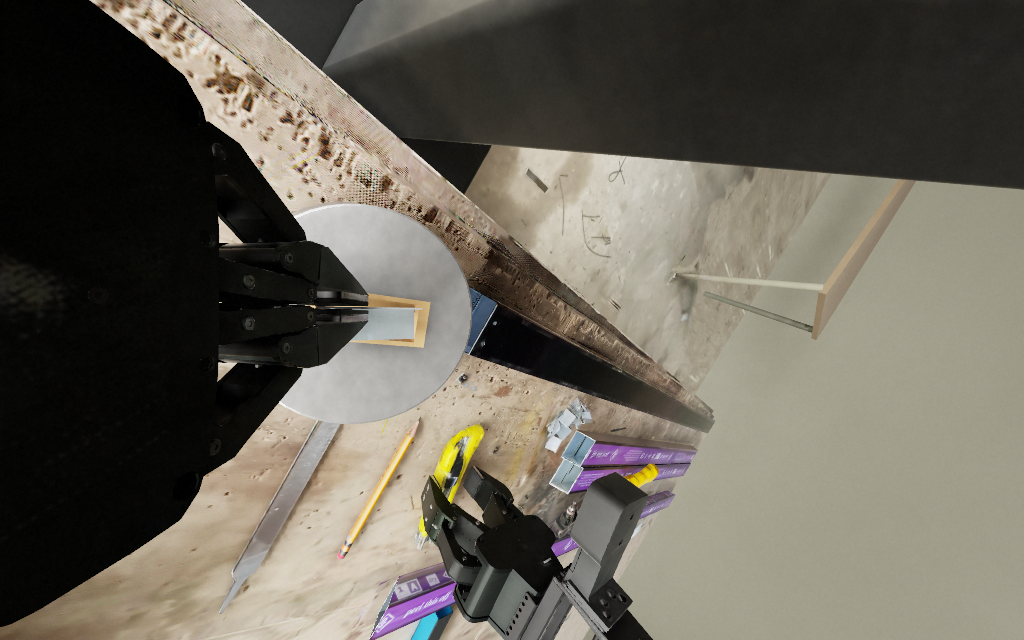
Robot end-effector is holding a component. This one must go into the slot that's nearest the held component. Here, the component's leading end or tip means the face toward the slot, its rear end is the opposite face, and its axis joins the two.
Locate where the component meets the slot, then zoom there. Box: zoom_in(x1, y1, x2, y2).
zoom_in(260, 230, 440, 410)
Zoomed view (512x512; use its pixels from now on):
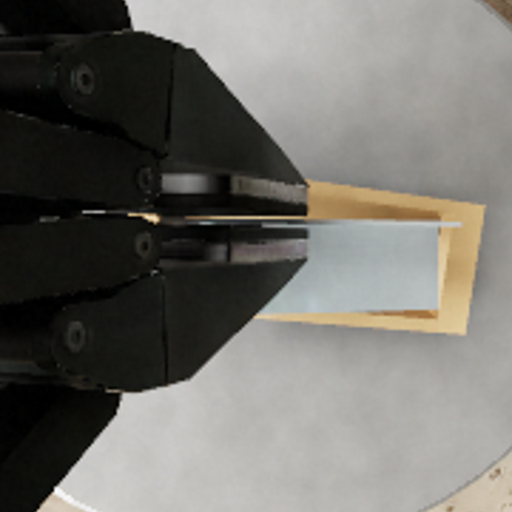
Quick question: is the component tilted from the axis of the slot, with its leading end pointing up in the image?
No
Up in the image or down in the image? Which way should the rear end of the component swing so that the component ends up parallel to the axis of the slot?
Down
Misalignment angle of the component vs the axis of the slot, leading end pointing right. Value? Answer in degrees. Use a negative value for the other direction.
-3
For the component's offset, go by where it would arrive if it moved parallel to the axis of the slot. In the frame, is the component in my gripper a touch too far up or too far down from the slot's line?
down
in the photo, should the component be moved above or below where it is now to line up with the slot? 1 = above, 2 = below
1
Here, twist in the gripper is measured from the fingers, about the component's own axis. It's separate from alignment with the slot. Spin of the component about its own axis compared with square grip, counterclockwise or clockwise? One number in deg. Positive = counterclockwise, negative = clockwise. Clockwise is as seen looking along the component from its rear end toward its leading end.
1
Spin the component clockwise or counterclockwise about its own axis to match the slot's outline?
Clockwise
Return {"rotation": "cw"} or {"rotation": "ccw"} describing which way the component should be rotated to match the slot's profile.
{"rotation": "cw"}
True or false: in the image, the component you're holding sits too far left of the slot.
True
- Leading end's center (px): [308, 266]
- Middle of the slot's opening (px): [310, 252]
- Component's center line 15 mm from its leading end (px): [320, 269]
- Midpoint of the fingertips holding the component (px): [226, 220]
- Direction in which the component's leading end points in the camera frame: [-0.50, -0.03, 0.86]
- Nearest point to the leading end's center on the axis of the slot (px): [315, 260]
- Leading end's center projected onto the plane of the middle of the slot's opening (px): [303, 258]
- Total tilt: 7°
